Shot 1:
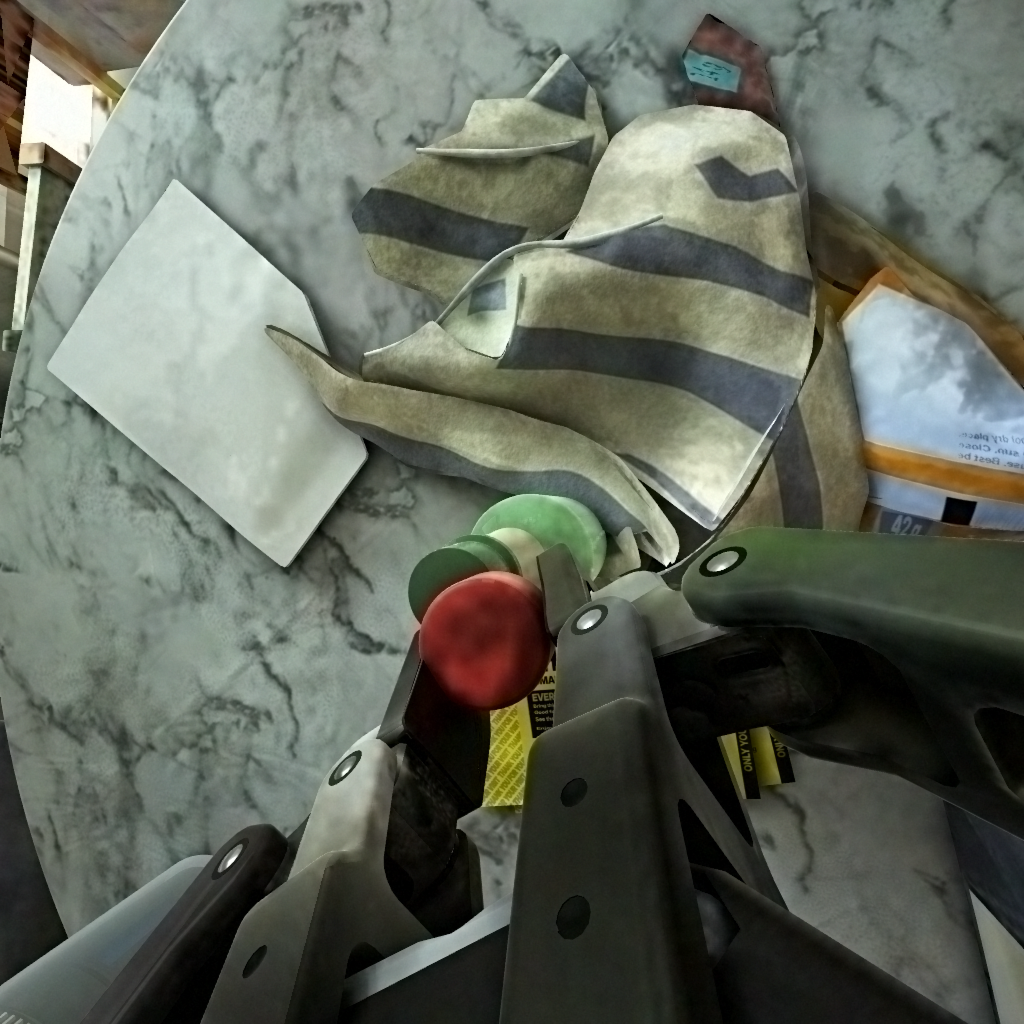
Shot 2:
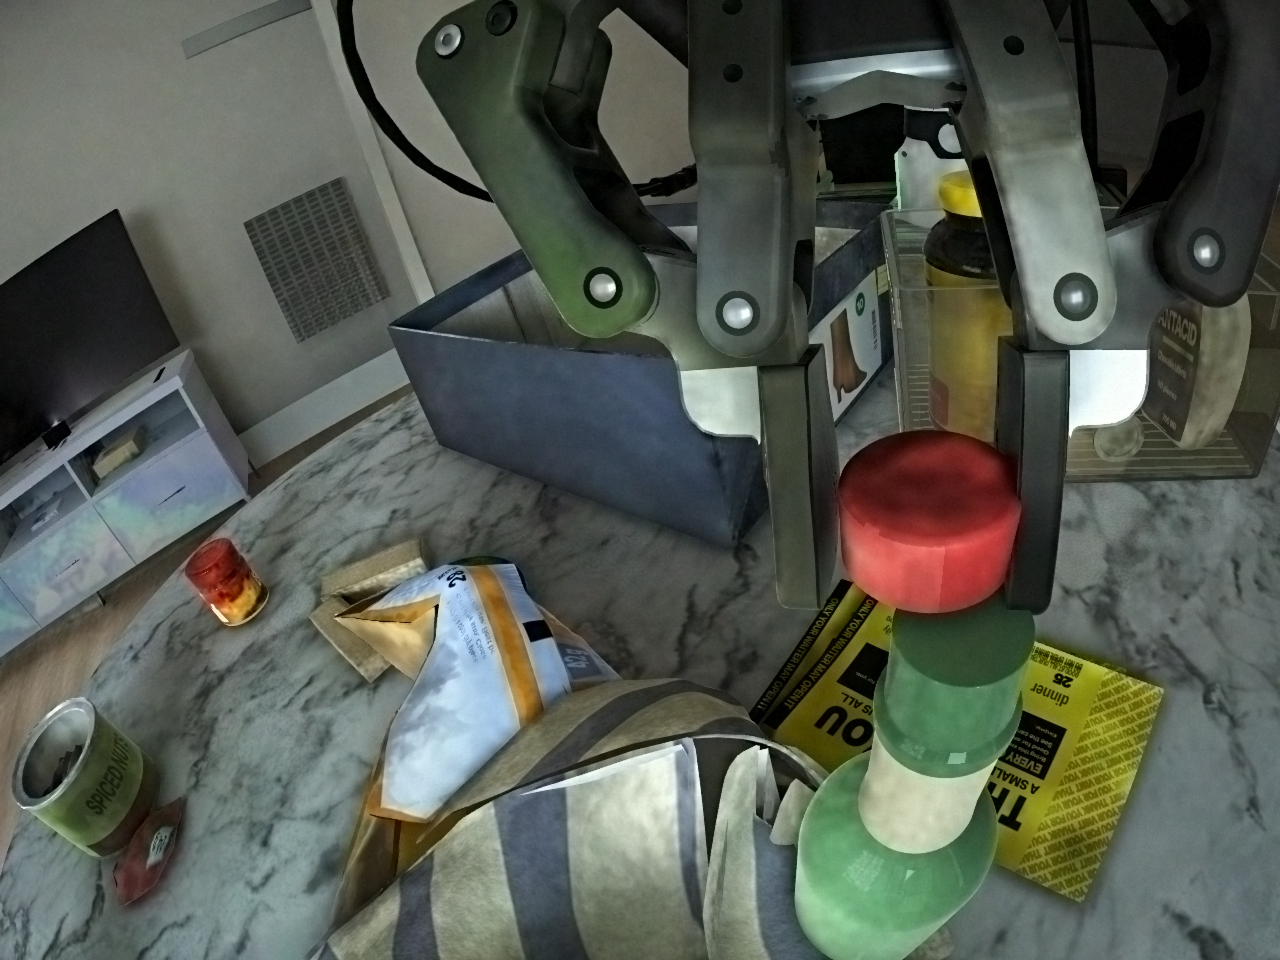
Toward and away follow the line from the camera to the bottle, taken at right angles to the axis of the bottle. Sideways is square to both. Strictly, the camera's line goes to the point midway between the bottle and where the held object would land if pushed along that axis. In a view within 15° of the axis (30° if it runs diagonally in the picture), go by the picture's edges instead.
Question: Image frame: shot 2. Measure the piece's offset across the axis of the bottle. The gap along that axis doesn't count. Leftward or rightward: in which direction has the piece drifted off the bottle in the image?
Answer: Leftward
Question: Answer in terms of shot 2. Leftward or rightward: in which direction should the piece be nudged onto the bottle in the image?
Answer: Rightward
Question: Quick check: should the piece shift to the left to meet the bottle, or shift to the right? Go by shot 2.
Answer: It should shift to the right.
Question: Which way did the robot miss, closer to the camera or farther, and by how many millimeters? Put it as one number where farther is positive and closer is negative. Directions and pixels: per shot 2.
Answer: +11.6 mm
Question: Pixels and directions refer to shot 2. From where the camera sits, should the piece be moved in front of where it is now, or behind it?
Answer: in front
